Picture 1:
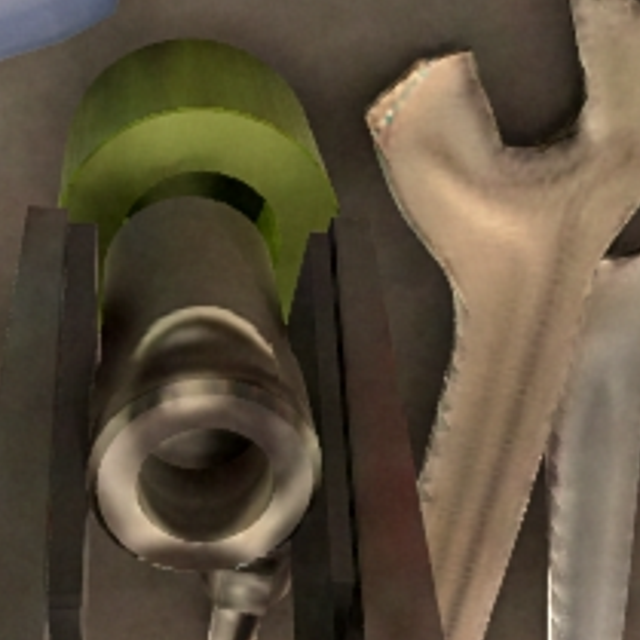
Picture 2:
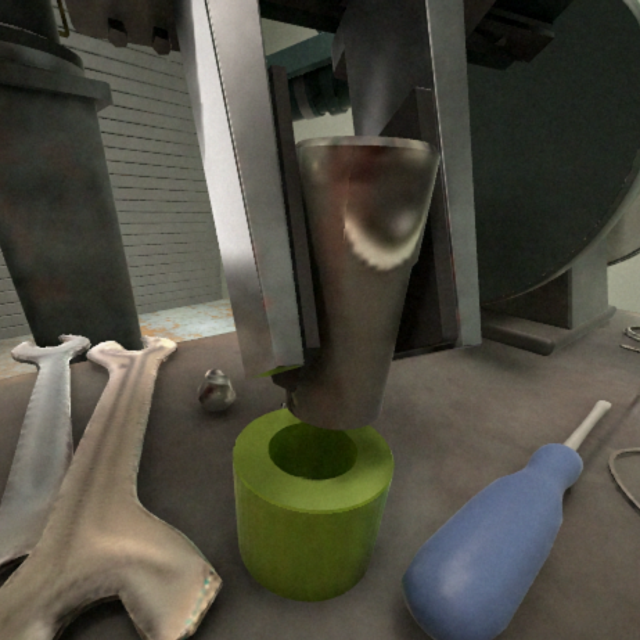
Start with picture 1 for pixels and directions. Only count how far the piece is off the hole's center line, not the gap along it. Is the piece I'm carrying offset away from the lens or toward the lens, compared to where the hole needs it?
It's offset toward the lens.

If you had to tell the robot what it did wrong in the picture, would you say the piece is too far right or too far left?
I'd say it's too far left.

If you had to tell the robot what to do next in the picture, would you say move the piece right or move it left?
I'd say move it right.
